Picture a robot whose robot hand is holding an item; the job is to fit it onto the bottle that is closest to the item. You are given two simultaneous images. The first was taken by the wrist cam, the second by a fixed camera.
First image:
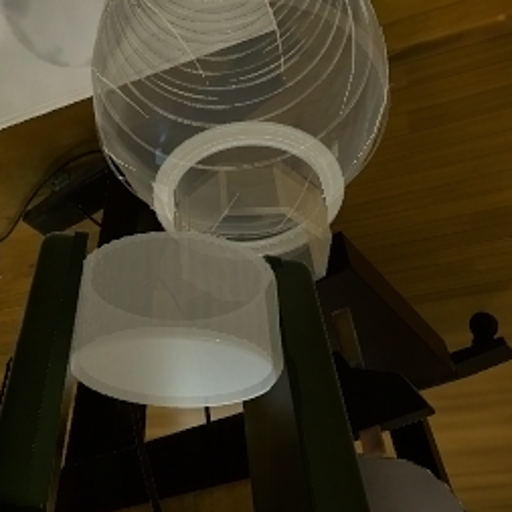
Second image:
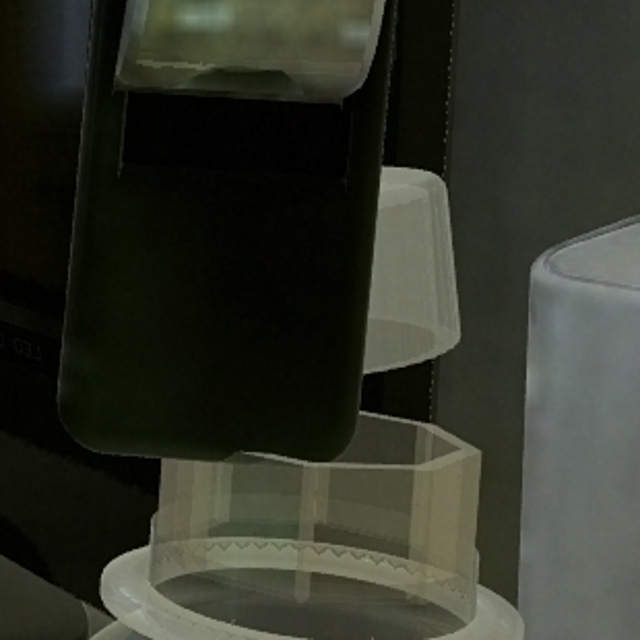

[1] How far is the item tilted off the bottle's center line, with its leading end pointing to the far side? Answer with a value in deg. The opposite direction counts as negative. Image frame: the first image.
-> -9
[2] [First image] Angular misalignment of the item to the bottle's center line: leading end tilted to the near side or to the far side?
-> Near side
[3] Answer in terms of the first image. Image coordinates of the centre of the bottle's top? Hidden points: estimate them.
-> (253, 258)
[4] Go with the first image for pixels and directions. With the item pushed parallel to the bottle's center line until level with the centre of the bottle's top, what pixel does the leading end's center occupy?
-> (175, 259)
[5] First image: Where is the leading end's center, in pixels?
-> (175, 284)
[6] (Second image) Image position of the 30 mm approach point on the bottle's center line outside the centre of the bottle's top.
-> (348, 42)
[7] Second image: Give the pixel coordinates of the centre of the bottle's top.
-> (320, 433)
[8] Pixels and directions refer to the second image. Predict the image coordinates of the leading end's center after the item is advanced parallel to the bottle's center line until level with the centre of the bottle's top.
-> (276, 401)
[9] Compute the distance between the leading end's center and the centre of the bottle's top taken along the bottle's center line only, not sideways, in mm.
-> 5 mm
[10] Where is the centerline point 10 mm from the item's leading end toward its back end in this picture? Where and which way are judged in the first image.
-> (174, 350)
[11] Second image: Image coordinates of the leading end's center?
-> (280, 345)
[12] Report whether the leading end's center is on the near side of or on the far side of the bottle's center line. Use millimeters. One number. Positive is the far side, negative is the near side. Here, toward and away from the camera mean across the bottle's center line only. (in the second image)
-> +11
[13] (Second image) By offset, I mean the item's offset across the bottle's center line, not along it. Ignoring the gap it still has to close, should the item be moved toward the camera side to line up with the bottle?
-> Yes
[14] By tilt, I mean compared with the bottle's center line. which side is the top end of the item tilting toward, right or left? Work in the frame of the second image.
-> left
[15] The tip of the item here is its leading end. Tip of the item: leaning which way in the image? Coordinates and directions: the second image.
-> Right
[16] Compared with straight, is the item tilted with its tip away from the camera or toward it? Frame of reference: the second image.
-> It's tilted with its tip away from the camera.
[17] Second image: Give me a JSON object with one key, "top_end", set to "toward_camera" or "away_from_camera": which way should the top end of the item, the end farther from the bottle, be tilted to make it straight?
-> {"top_end": "away_from_camera"}
